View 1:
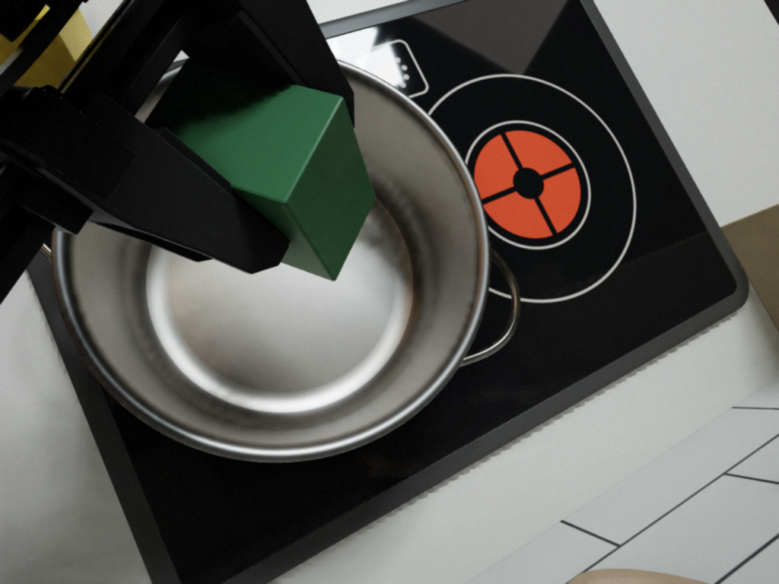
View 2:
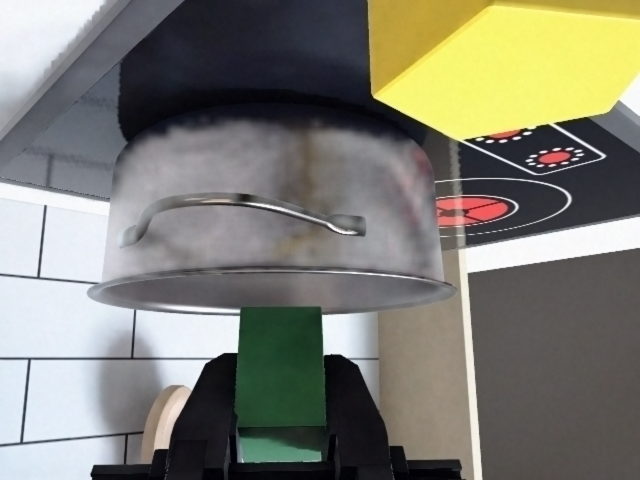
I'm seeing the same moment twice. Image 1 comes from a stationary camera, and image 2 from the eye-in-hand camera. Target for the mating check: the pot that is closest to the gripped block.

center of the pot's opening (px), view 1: (290, 237)
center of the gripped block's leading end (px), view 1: (292, 217)
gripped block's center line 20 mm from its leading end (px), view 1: (264, 174)
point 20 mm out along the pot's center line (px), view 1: (293, 212)
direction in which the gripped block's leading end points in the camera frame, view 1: [0.15, 0.36, 0.92]
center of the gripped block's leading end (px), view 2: (282, 332)
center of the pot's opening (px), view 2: (276, 300)
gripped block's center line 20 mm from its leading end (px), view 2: (281, 389)
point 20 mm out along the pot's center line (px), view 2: (276, 360)
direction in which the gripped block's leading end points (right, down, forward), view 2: [-0.03, -0.82, 0.57]
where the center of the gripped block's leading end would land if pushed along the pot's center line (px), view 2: (282, 300)
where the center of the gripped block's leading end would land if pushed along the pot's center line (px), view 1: (291, 231)

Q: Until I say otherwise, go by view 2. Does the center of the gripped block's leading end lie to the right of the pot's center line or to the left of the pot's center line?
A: right

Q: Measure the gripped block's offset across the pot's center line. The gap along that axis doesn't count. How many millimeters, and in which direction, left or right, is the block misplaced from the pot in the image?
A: 1.8 mm, right

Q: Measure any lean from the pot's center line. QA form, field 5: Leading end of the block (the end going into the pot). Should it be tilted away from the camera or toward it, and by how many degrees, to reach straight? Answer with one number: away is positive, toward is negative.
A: -22.4°

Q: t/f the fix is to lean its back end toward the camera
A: false

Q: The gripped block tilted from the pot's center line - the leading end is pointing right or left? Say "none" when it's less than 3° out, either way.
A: none

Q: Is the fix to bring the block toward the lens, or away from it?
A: Away from the lens, 0.7 mm.

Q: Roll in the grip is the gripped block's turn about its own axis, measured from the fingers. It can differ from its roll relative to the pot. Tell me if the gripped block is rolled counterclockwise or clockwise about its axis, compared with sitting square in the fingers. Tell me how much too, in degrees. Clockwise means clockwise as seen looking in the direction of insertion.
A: 1.3° counterclockwise

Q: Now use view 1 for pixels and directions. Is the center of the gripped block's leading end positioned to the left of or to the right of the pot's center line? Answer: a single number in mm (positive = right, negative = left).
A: 0.1
